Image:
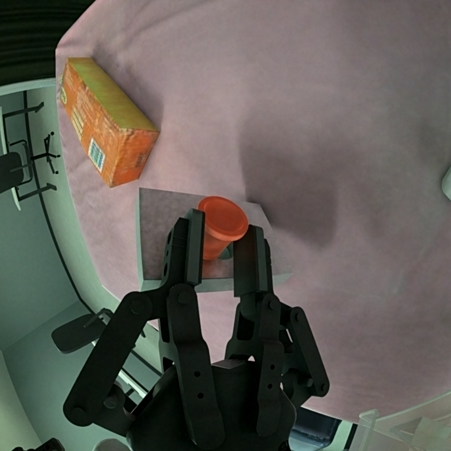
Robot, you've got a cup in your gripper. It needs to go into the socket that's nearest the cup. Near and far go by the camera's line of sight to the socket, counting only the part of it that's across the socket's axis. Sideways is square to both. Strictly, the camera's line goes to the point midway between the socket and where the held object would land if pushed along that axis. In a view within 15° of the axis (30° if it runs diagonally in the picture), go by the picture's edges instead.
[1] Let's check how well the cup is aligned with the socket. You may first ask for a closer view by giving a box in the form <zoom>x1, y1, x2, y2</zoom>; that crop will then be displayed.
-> <zoom>140, 180, 280, 320</zoom>
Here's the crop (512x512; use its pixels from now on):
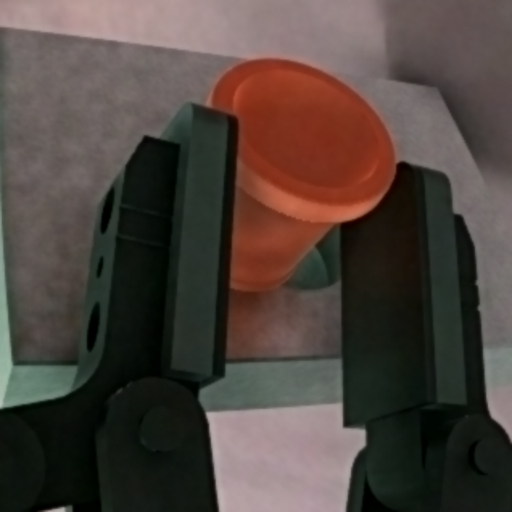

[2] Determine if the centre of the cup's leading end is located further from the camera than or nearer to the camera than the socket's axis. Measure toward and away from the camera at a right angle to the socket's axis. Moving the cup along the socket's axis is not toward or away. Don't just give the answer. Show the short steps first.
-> Leading end at (239, 241), socket at (288, 228)
Gap along the axis ≈ 1.9 mm
Pushed straight in, it lands at (235, 247)
Its miss has a component of 44.2 px nearer to the camera
Scale that way ≈ 4.01 px/mm
Offset = 44.2 / 4.01 = 11.0 mm
=> nearer
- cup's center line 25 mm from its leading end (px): (296, 145)
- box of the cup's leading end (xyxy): [181, 193, 296, 293]
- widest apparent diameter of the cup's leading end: 122 px
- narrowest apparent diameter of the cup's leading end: 90 px
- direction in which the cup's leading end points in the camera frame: [-0.40, 0.64, 0.65]
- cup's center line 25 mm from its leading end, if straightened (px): (297, 144)
